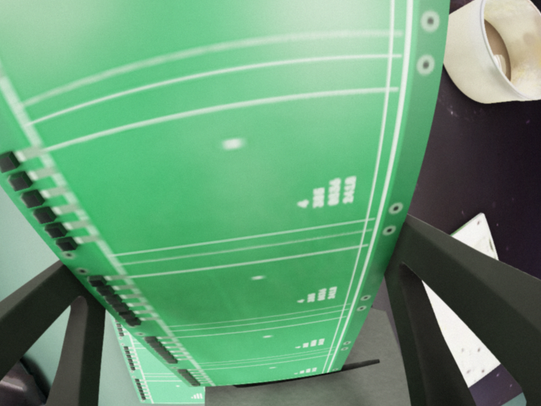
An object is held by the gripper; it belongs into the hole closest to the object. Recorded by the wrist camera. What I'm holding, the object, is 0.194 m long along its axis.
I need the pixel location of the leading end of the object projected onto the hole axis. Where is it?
[307, 369]

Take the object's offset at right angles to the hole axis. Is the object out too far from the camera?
No

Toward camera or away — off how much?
5 mm toward the camera.

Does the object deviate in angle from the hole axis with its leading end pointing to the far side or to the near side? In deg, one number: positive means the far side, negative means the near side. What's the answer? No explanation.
8.8

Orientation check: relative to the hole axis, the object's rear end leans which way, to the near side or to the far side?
near side

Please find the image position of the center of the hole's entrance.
[306, 373]

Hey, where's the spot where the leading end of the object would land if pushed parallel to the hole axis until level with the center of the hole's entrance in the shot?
[264, 384]

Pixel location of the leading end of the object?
[264, 380]

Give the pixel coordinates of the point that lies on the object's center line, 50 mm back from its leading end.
[255, 348]

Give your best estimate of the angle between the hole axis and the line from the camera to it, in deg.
24.2°

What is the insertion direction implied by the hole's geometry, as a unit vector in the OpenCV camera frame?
[0.17, 0.74, 0.65]

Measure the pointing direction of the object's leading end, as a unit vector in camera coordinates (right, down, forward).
[0.18, 0.63, 0.76]

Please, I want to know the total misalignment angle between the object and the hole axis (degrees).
8.8°
